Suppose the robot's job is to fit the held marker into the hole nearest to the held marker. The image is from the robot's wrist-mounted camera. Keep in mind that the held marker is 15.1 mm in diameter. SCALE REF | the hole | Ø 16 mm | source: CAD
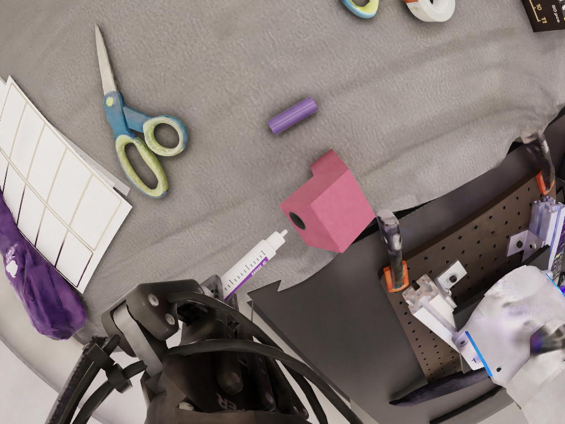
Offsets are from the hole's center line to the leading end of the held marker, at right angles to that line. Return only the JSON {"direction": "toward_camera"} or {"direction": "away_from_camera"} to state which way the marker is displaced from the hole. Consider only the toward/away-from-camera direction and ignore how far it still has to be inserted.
{"direction": "away_from_camera"}
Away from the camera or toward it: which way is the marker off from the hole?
away
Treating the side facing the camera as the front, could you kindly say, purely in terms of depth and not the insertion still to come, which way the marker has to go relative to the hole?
Toward the front
